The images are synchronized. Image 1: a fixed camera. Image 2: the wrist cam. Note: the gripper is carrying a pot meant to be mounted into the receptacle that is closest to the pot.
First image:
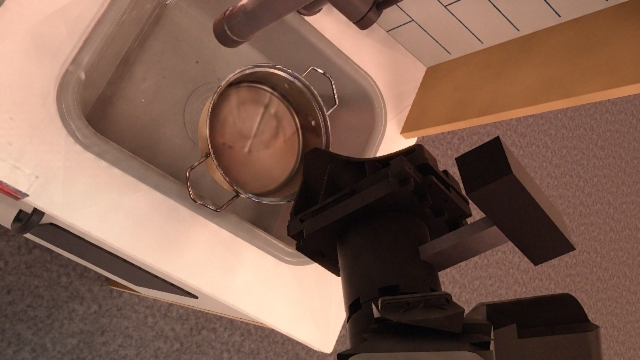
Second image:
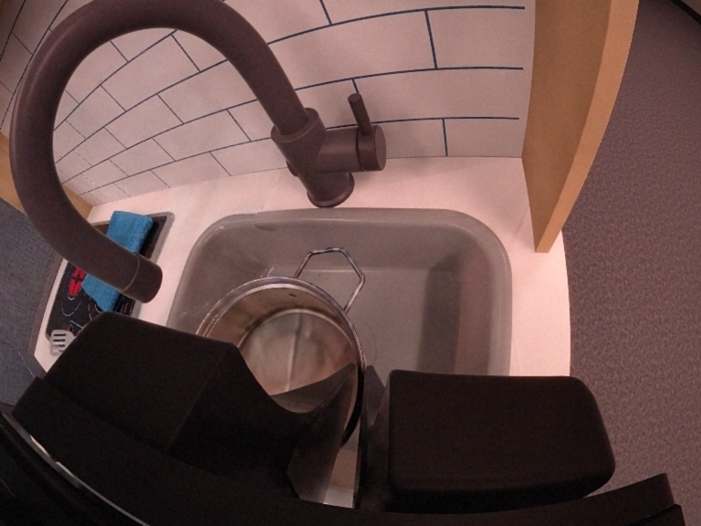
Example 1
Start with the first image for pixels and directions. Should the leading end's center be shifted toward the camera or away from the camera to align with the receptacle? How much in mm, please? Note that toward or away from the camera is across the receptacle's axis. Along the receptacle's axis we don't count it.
away, 13.8 mm
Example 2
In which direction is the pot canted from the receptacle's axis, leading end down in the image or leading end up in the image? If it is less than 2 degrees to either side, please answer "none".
none
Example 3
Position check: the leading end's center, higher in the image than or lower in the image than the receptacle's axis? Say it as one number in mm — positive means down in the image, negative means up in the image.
+25.0
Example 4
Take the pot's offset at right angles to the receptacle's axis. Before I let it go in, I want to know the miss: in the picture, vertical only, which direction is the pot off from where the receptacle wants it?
Down
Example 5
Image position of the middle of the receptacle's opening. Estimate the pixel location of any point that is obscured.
[251, 104]
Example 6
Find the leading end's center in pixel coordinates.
[252, 139]
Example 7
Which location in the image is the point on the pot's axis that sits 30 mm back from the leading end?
[271, 133]
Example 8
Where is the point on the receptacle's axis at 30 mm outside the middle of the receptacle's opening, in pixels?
[270, 97]
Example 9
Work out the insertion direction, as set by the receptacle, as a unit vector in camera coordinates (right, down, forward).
[-0.55, 0.08, 0.83]
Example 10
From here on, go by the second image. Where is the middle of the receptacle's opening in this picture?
[292, 336]
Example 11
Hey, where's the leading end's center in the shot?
[291, 382]
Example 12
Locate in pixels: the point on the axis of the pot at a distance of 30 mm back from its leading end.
[261, 376]
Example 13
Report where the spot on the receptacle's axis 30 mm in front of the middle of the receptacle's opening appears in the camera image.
[265, 324]
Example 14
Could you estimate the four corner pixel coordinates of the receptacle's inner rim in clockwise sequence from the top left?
[206, 223], [492, 218], [466, 514], [151, 411]
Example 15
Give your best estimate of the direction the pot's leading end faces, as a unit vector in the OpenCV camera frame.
[0.30, 0.42, 0.85]
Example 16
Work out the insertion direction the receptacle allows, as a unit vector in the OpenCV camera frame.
[0.30, 0.42, 0.86]
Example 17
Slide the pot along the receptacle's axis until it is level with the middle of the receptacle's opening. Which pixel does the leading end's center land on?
[298, 383]
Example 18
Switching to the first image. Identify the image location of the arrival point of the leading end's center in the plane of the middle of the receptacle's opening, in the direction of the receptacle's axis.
[247, 141]
